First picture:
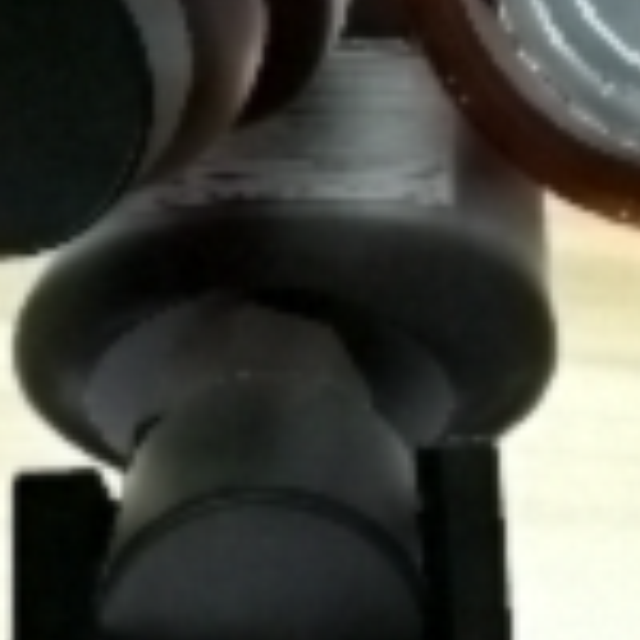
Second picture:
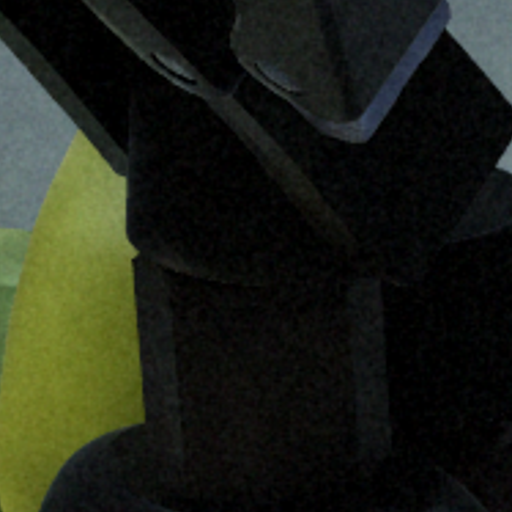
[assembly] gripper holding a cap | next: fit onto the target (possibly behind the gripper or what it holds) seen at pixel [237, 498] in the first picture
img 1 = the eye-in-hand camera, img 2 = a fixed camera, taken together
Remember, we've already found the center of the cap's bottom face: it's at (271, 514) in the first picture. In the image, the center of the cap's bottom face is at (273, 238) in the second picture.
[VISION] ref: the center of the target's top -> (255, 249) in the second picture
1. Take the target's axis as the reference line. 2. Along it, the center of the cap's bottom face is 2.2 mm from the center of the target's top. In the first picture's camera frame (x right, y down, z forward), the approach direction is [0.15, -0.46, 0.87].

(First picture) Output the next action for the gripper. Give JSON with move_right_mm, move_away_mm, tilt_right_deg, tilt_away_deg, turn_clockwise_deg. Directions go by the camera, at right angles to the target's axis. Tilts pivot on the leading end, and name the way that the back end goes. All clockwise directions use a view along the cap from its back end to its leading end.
{"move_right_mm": -3.8, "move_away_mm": 0.5, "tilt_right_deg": -4, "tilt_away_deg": 5, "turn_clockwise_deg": 0}
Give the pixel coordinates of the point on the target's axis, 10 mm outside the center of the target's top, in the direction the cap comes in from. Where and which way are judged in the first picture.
(222, 547)
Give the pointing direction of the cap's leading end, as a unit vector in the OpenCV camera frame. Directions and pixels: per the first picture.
[0.06, -0.40, 0.91]
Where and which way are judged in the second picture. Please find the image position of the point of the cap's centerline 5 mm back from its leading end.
(276, 191)
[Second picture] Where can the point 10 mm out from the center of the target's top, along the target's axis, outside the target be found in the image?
(248, 156)
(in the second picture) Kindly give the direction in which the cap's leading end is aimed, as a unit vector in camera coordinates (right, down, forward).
[-0.04, 0.94, 0.33]
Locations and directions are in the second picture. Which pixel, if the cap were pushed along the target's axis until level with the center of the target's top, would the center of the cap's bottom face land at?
(275, 258)
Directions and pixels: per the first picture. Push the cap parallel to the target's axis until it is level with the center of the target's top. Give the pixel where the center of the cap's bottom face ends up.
(274, 504)
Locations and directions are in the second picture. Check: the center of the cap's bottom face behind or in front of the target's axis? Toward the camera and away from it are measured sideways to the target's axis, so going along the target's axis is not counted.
in front
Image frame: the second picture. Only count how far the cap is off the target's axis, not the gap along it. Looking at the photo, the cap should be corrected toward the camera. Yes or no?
No
